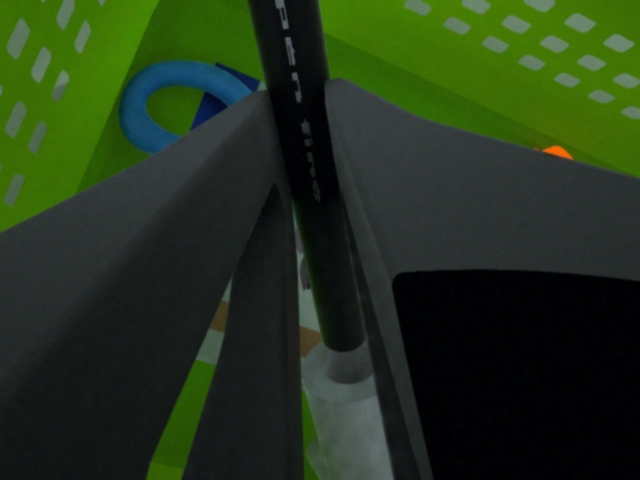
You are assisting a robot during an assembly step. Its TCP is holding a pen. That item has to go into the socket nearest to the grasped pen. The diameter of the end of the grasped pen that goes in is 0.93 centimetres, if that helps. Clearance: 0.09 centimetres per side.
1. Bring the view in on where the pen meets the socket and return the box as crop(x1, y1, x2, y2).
crop(190, 180, 450, 440)
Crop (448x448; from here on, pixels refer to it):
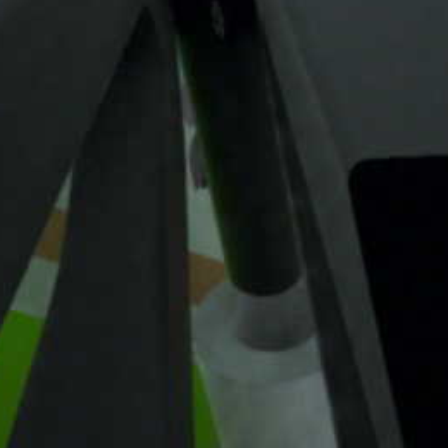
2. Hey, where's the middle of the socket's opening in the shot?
(276, 316)
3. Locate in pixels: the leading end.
(267, 270)
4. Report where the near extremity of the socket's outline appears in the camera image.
(284, 351)
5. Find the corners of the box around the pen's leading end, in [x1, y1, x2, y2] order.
[227, 242, 306, 301]
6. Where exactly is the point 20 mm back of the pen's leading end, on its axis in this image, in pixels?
(242, 136)
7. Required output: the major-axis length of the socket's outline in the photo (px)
95 px
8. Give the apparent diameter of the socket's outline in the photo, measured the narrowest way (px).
66 px
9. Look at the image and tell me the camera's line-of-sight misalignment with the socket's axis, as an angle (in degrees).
47.1°
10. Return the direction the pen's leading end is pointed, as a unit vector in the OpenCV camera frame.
[0.16, 0.81, 0.56]
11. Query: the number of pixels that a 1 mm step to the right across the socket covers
8.5
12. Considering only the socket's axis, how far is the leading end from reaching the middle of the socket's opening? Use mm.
5.0 mm
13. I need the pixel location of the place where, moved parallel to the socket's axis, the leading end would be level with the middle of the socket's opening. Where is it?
(273, 302)
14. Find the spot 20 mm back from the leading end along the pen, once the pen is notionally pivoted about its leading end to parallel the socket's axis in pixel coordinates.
(236, 127)
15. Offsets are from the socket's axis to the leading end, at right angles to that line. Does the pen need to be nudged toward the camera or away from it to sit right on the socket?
Toward it
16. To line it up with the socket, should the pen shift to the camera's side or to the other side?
the camera's side
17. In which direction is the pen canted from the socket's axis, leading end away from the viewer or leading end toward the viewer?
Away
